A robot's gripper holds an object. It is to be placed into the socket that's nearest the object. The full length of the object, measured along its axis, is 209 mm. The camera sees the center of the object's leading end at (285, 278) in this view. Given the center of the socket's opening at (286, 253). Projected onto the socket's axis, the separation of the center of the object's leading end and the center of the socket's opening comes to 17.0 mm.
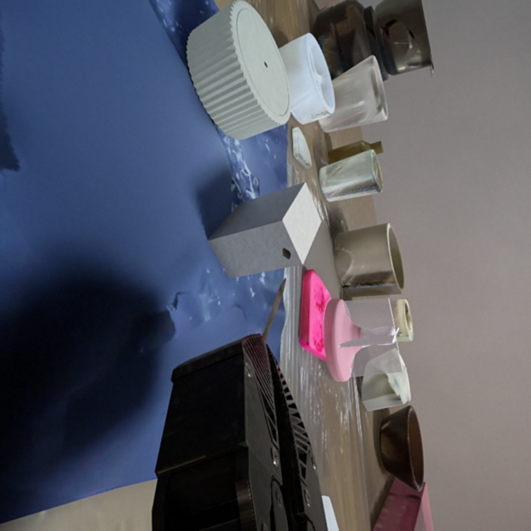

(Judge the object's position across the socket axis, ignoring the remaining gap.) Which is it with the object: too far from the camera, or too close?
Too far from the camera, 3.6 mm.
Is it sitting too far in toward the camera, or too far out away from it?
Too far out away from it
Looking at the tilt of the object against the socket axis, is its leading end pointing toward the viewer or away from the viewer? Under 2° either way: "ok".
ok
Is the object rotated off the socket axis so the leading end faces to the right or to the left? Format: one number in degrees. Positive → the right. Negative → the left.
-3
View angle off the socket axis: 38°
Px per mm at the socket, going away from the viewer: 1.3
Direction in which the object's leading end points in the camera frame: [0.27, -0.60, 0.76]
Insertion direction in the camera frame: [0.32, -0.57, 0.76]
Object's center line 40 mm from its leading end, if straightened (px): (263, 325)
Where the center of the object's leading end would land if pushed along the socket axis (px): (293, 262)
